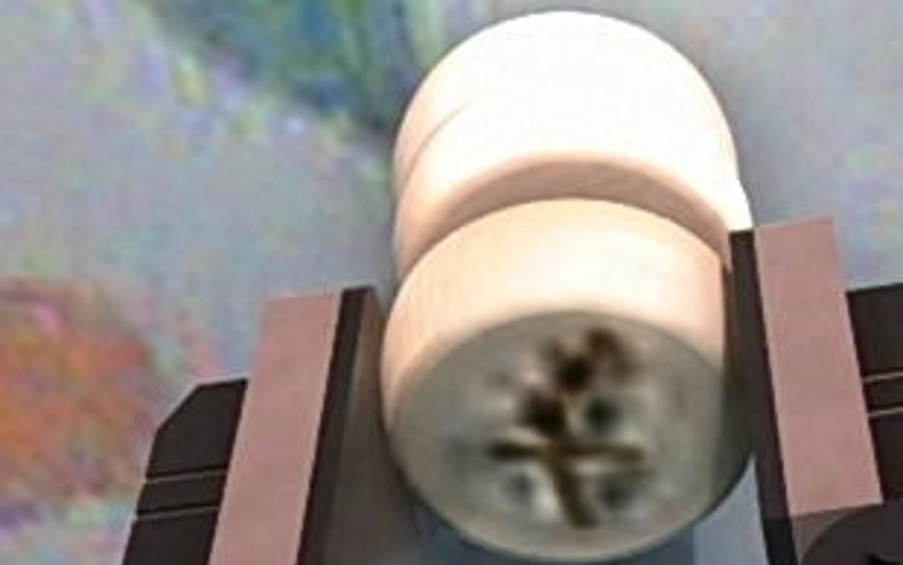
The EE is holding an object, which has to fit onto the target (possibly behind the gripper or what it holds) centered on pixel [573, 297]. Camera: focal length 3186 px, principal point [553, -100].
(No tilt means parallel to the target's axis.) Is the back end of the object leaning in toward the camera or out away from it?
away
